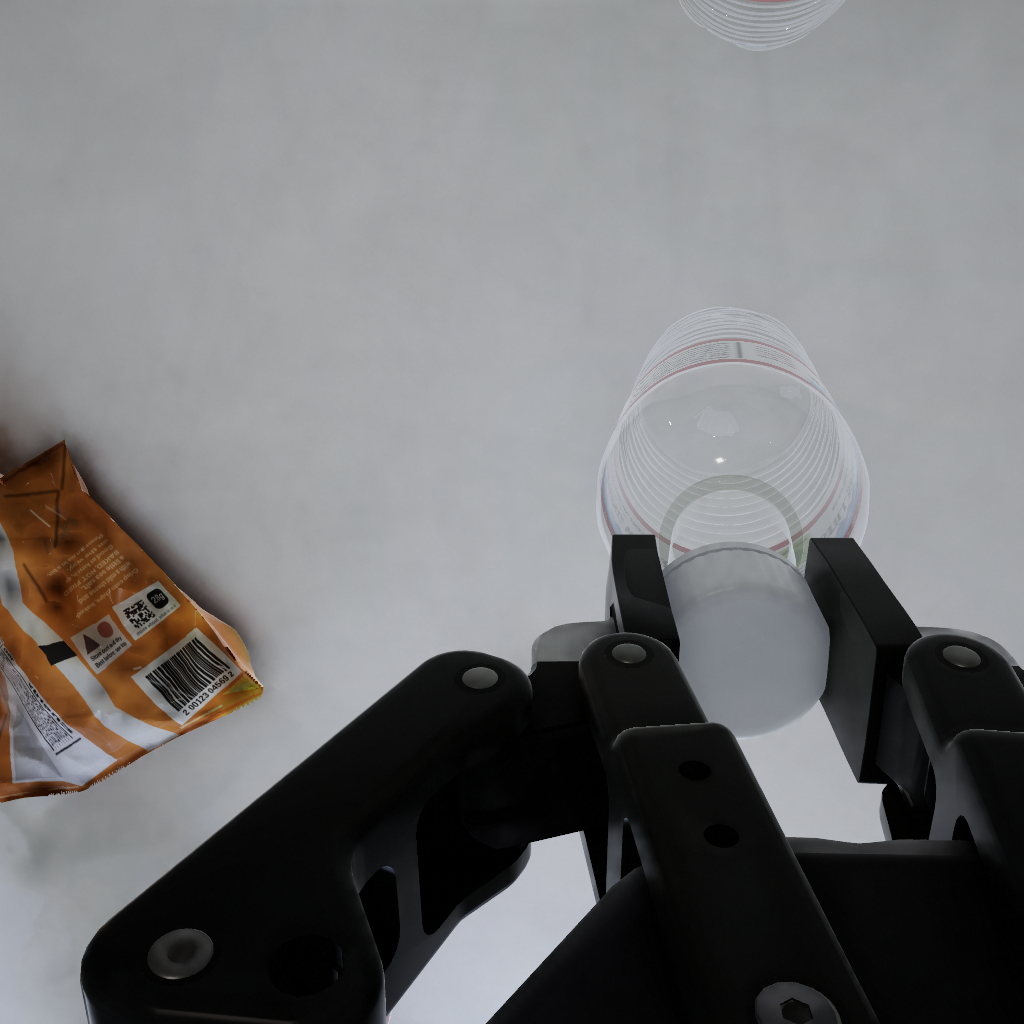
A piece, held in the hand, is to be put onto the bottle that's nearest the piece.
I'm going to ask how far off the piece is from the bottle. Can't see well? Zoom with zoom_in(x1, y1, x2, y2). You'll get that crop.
zoom_in(520, 360, 950, 790)
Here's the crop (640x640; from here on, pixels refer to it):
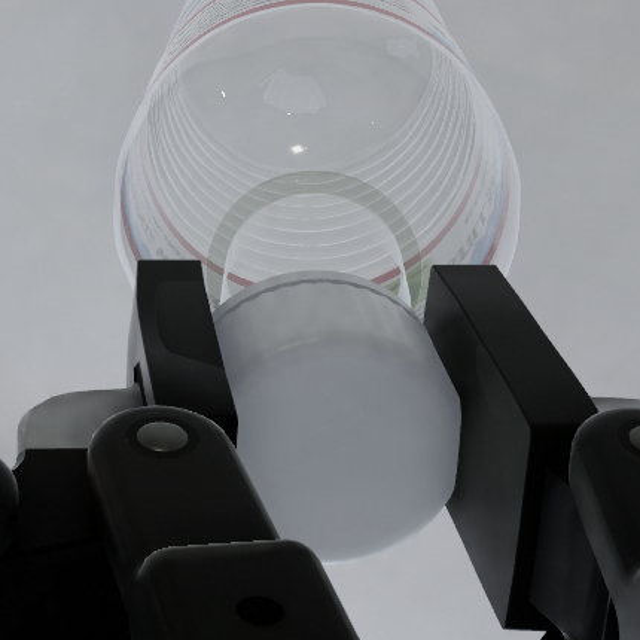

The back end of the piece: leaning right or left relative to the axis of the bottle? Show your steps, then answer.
Leading end at [307, 386]
10 mm back along its center line: [323, 431]
If it were straight, that would be at [308, 423]
The difference has a component of 14.5 px right
At about 9.84 px/mm, that's 14.5 / 9.84 = 1.5 mm
Its back end leans asin(1.5 / 10) = 9° that way, so its leading end points left
=> Right

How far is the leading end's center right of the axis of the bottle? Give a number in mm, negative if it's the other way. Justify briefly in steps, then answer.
Leading end at [307, 386], bottle at [312, 275]
Gap along the axis ≈ 46.2 mm
Pushed straight on, it lands at [303, 256]
Its miss has a component of 8.9 px left
Scale that way ≈ 7.35 px/mm
Offset = 8.9 / 7.35 = 1.2 mm
=> -1.2

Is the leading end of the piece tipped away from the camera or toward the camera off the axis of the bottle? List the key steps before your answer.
If it were straight, the piece would be seen about 23° from end-on
It's seen about 29° from end-on
Its back end leans 29 - 23 = 6° away from the camera, so its leading end points toward the camera
=> Toward

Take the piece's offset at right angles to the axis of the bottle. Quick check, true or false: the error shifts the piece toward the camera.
True

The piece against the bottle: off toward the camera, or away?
toward the camera
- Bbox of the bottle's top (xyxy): [206, 175, 422, 374]
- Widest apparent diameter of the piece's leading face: 261 px
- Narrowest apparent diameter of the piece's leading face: 222 px
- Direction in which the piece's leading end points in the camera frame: [0.03, -0.37, 0.93]
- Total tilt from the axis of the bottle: 10°
